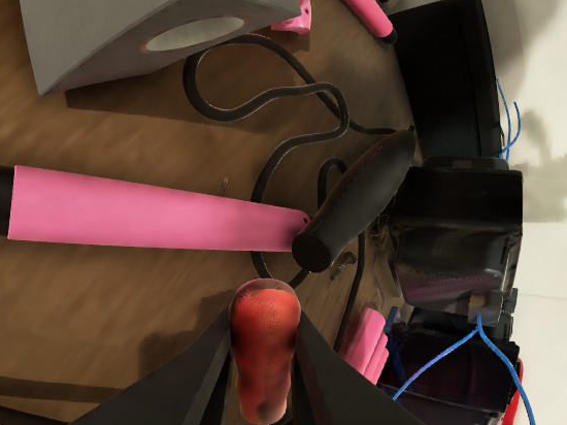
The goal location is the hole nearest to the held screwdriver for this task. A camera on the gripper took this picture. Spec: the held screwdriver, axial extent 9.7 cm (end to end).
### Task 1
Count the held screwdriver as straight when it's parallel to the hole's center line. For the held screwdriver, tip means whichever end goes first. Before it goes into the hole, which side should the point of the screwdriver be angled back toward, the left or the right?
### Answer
It should be angled back toward the left.
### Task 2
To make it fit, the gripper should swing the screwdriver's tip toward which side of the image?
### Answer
Left
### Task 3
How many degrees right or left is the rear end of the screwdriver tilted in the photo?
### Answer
13° left.
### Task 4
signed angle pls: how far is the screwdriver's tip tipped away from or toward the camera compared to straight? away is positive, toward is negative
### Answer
-4°
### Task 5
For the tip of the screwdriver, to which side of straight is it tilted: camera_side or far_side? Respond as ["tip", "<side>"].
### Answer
["tip", "camera_side"]
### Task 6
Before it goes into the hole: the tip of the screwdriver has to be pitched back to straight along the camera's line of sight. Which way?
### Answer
Away from the lens
